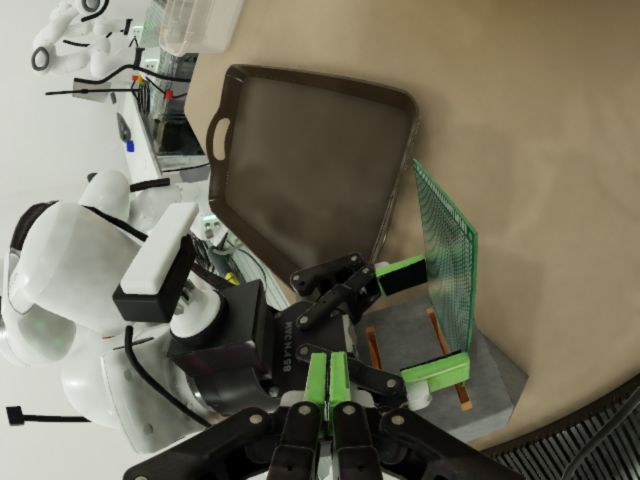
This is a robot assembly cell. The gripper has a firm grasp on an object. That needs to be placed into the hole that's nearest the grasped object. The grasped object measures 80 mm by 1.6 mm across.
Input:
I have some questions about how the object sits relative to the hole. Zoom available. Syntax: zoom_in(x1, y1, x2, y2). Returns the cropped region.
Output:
zoom_in(210, 80, 550, 420)
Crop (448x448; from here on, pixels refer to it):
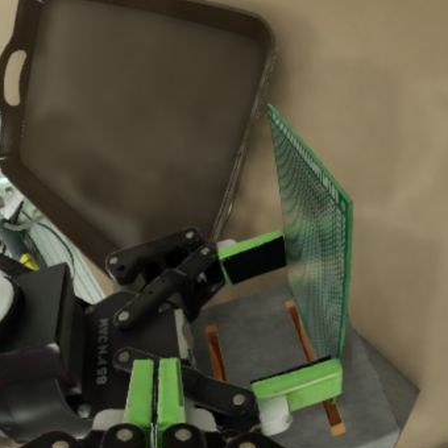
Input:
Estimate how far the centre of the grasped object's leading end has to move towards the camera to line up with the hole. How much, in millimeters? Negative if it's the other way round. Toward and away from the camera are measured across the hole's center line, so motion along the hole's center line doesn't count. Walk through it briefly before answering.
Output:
Leading end at (310, 341), hole at (313, 360)
Gap along the axis ≈ 13.8 mm
Pushed straight in, it lands at (311, 354)
Its miss has a component of 5.7 px away from the camera
Scale that way ≈ 1.49 px/mm
Offset = 5.7 / 1.49 = 3.8 mm
Final answer: +3.8
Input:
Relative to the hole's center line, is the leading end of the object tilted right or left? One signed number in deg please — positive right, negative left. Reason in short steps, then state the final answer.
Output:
Leading end at (310, 341)
50 mm back along its center line: (310, 278)
If it were straight, that would be at (303, 281)
The difference has a component of 7.0 px right
At about 2.16 px/mm, that's 7.0 / 2.16 = 3.2 mm
Its back end leans asin(3.2 / 50) = 4° that way, so its leading end points left
Final answer: -4
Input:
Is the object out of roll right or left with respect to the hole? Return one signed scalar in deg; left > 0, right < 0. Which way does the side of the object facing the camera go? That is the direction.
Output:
0
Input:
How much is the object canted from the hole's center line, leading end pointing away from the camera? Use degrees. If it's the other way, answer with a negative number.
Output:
-1
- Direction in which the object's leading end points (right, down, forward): [0.28, 0.79, 0.54]
